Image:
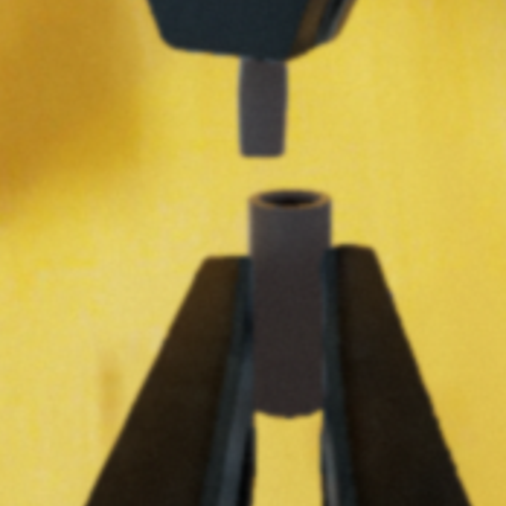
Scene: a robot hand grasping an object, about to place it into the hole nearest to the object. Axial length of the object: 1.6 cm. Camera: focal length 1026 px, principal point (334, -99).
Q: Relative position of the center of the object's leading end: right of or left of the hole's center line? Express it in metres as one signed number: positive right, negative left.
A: -0.0029
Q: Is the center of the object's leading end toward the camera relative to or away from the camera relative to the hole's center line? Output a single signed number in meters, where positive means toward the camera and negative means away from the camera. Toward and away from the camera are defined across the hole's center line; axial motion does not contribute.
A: 0.0009
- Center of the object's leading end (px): (262, 154)
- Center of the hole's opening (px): (289, 199)
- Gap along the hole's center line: 0.0046 m
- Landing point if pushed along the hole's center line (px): (261, 200)
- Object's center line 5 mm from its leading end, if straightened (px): (263, 103)
